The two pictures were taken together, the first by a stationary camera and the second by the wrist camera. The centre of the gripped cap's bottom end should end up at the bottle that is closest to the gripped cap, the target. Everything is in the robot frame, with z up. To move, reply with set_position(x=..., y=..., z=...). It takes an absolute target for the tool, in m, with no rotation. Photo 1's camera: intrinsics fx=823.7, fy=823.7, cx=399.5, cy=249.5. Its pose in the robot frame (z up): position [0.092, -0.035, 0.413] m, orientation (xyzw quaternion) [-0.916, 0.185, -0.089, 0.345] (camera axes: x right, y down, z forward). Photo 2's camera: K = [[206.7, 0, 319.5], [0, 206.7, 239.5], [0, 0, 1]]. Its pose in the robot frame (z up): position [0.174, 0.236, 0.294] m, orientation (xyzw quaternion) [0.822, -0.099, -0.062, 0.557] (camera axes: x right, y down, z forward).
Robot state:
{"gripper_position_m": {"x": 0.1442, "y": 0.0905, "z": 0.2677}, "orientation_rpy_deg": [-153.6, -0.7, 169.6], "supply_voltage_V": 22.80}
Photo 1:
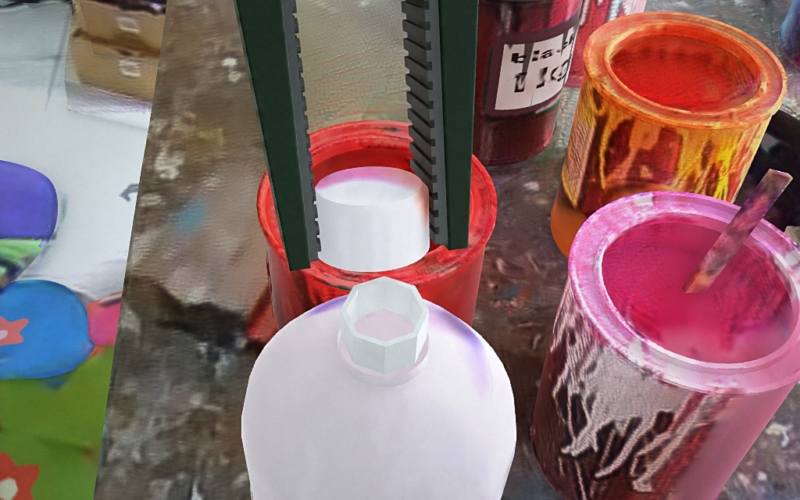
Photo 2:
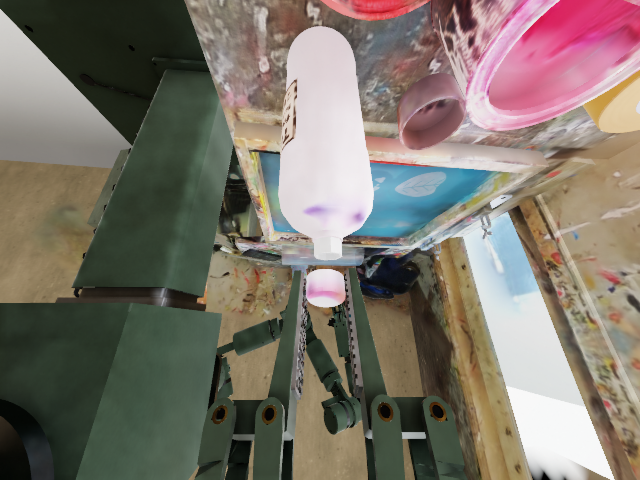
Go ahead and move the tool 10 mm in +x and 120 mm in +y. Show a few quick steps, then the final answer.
Now at {"x": 0.1442, "y": 0.0905, "z": 0.2677}
Move by {"x": 0.0100, "y": 0.1200, "z": 0.0000}
x: 0.1442 + 0.0100 = 0.1542
y: 0.0905 + 0.1200 = 0.2105
z: 0.2677 + 0.0000 = 0.2677
=> set_position(x=0.1542, y=0.2105, z=0.2677)
